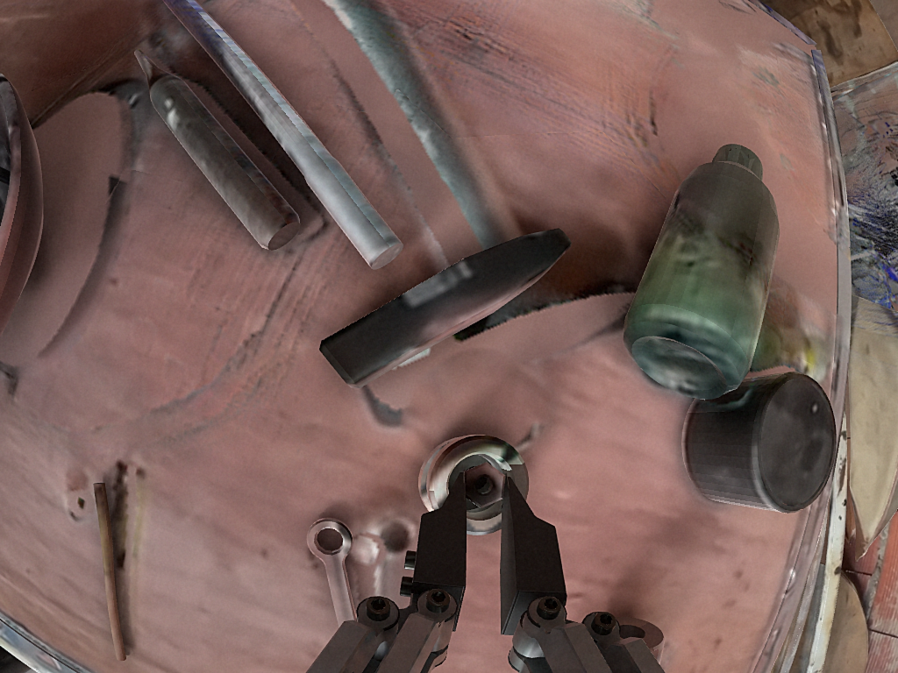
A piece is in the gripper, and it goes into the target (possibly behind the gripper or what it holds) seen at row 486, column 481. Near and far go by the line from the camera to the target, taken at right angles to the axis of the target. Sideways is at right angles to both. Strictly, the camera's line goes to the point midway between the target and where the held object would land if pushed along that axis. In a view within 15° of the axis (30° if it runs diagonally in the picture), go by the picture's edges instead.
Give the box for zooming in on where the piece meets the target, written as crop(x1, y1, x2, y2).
crop(420, 420, 580, 580)
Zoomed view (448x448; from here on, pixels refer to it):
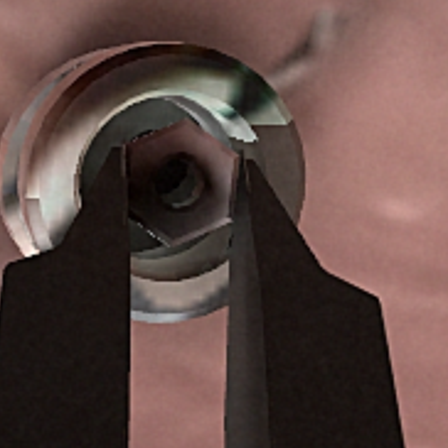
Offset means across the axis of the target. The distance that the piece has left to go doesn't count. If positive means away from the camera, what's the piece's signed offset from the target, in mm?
-1.6 mm
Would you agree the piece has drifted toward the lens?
Yes
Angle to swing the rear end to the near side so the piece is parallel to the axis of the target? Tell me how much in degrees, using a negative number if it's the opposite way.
-11
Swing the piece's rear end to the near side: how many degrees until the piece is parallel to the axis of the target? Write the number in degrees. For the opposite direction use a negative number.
-11
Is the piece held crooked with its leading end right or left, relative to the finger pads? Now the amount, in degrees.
0°
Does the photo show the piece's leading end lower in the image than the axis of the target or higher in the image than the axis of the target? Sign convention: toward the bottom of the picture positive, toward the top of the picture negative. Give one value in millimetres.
-0.4
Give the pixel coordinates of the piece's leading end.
(172, 181)
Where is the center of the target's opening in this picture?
(172, 186)
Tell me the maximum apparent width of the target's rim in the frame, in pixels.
193
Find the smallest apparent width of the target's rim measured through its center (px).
183
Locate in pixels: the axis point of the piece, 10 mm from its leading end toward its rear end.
(180, 182)
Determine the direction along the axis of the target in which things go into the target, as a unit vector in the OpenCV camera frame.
[-0.17, 0.18, 0.97]
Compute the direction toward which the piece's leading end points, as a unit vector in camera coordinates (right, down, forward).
[-0.03, 0.30, 0.95]
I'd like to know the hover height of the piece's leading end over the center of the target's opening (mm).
4.4
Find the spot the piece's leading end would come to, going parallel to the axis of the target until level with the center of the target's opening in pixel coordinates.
(164, 177)
